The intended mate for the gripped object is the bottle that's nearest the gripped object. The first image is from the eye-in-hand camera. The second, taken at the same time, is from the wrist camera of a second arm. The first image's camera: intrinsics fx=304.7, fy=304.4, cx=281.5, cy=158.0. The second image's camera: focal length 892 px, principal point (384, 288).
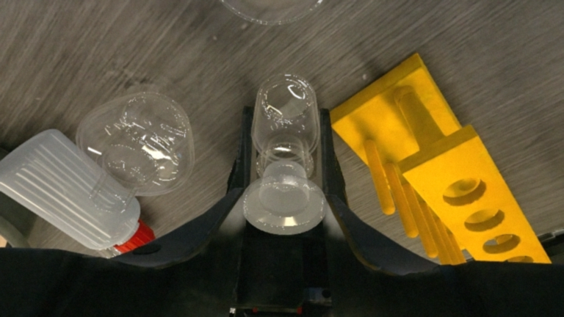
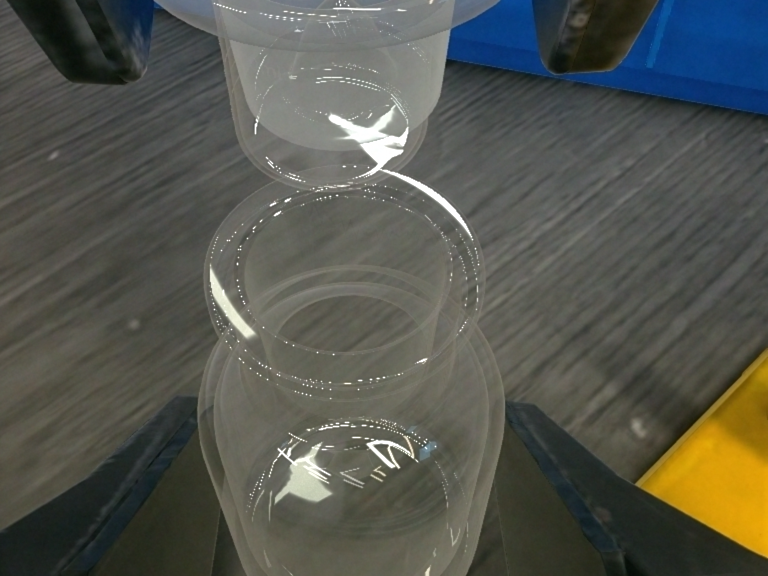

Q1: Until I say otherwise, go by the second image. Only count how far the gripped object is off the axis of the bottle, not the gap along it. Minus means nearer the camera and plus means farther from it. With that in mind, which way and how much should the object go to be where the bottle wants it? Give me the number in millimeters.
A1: -11 mm
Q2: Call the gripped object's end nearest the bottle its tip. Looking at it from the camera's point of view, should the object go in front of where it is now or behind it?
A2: front
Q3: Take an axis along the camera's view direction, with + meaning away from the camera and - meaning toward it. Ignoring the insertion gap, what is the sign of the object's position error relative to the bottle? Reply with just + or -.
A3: +
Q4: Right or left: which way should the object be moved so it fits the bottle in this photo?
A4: left
